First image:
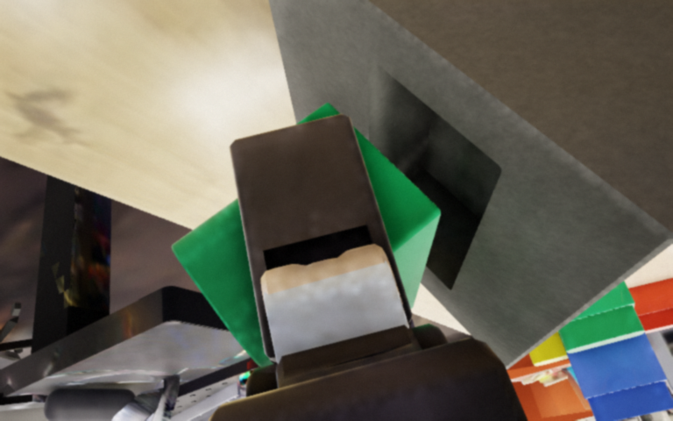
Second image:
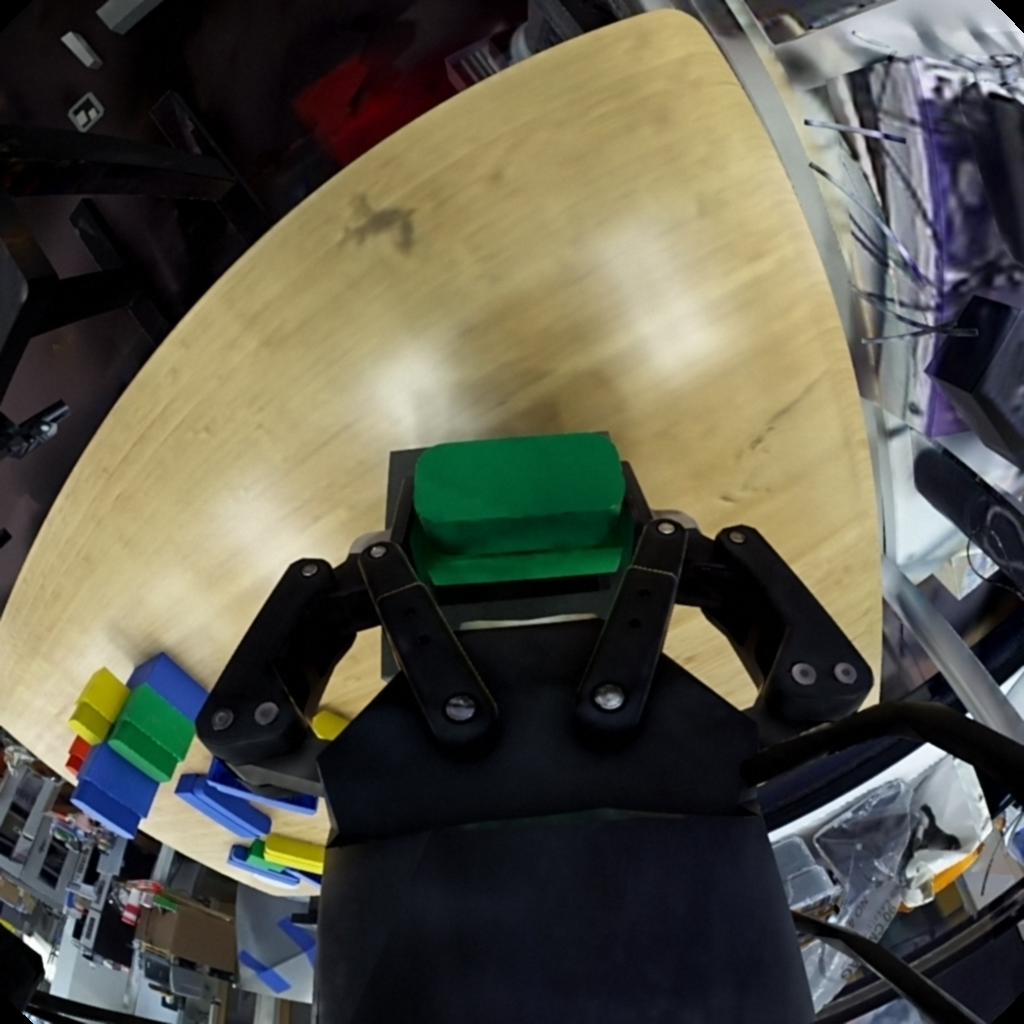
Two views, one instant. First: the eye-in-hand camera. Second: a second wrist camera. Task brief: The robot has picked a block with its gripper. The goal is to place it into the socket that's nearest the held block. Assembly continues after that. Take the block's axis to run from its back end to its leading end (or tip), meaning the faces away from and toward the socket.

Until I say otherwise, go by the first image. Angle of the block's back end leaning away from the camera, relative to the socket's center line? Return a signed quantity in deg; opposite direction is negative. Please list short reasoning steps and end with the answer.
If it were straight, the block would be seen about 73° from end-on
It's seen about 74° from end-on
Its back end leans 74 - 73 = 1° further from the camera, so its leading end points nearer to the camera
Answer: 1
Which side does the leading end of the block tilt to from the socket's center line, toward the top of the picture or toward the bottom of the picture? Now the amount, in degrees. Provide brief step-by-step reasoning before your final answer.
Leading end at (378, 223)
30 mm back along its center line: (276, 304)
If it were straight, that would be at (276, 304)
The difference has a component of 0.1 px toward the bottom of the picture
At about 4.53 px/mm, that's 0.1 / 4.53 = 0.0 mm
Its back end leans asin(0.0 / 30) = 0° that way
Answer: 0 deg
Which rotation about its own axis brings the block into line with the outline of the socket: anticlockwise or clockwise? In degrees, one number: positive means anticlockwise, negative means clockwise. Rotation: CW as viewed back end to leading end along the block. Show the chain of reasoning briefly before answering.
Across its leading end, its midline runs from (336, 180) to (424, 271)
Matched to the socket, that would run from (336, 180) to (424, 270)
So it's rolled about 1° clockwise
Answer: 1
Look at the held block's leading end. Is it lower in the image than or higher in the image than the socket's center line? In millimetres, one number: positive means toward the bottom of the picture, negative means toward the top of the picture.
-0.4
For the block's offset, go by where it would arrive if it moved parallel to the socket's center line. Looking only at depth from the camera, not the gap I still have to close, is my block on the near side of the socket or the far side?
It's on the near side.
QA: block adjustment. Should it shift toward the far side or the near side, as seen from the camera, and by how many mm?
Far side, 3.1 mm
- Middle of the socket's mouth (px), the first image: (416, 195)
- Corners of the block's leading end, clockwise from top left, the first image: (326, 99), (442, 210), (413, 307), (342, 230)
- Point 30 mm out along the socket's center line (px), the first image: (323, 269)
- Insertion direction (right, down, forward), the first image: [0.77, -0.59, 0.25]
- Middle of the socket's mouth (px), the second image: (515, 554)
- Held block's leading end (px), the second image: (522, 538)
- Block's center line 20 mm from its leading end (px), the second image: (520, 509)
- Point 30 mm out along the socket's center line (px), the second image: (511, 514)
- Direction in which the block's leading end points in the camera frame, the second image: [0.05, 0.51, 0.86]
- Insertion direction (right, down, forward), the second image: [0.04, 0.51, 0.86]
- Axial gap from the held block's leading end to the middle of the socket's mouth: 13.4 mm
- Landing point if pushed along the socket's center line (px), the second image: (523, 555)
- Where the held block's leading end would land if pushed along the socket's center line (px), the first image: (419, 190)
